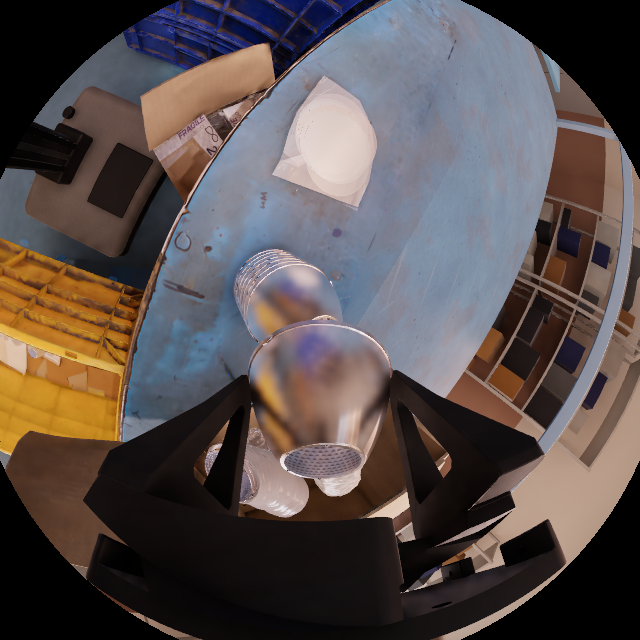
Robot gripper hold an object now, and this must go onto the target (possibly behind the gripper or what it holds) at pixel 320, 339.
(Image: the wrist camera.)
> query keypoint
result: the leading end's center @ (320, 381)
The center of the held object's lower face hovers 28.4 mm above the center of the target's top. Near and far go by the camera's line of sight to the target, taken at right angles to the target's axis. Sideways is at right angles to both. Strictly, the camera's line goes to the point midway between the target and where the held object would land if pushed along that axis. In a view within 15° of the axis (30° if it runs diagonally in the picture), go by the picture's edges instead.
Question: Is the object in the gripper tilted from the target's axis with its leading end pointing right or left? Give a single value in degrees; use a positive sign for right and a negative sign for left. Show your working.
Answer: Leading end at (320, 381)
30 mm back along its center line: (321, 432)
If it were straight, that would be at (353, 424)
The difference has a component of 28.1 px left
At about 2.4 px/mm, that's 28.1 / 2.4 = 11.7 mm
Its back end leans asin(11.7 / 30) = 23° that way, so its leading end points right
Answer: 23

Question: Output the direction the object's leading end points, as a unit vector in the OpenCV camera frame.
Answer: [-0.02, -0.51, 0.86]

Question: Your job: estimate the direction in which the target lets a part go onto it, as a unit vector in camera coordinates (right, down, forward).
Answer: [-0.46, -0.44, 0.77]

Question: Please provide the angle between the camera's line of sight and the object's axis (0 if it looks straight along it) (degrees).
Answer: 45°

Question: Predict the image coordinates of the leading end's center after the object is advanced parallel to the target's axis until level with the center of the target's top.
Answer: (297, 350)

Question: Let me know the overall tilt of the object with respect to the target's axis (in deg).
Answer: 26°
